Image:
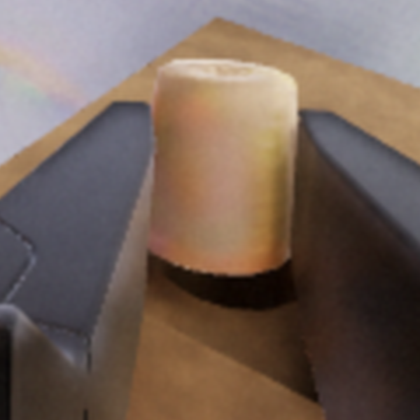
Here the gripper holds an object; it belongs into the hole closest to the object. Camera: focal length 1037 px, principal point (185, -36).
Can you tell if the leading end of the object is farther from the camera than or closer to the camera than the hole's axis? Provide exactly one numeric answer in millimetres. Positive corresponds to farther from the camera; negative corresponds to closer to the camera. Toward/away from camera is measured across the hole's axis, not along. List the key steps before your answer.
Leading end at (213, 248), hole at (228, 265)
Gap along the axis ≈ 4.3 mm
Pushed straight in, it lands at (209, 280)
Its miss has a component of 18.0 px closer to the camera
Scale that way ≈ 6.1 px/mm
Offset = 18.0 / 6.1 = 3.0 mm
Answer: -3.0

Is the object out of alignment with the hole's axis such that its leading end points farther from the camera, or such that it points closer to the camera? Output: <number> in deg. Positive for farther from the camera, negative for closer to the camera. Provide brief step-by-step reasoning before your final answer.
If it were straight, the object would be seen about 51° from end-on
It's seen about 65° from end-on
Its tail end leans 65 - 51 = 14° farther from the camera, so its leading end points closer to the camera
Answer: -14

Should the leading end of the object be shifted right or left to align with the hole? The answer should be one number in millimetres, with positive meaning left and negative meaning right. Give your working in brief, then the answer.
Leading end at (213, 248), hole at (228, 265)
Gap along the axis ≈ 4.3 mm
Pushed straight in, it lands at (209, 280)
Its miss has a component of 16.8 px left
Scale that way ≈ 9.14 px/mm
Offset = 16.8 / 9.14 = 1.8 mm
Answer: -1.8

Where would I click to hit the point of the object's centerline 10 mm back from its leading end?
(219, 159)

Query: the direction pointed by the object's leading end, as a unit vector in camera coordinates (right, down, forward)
[-0.06, 0.98, 0.17]

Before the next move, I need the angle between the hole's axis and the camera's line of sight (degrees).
50

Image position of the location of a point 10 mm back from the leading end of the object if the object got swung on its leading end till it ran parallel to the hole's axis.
(222, 171)
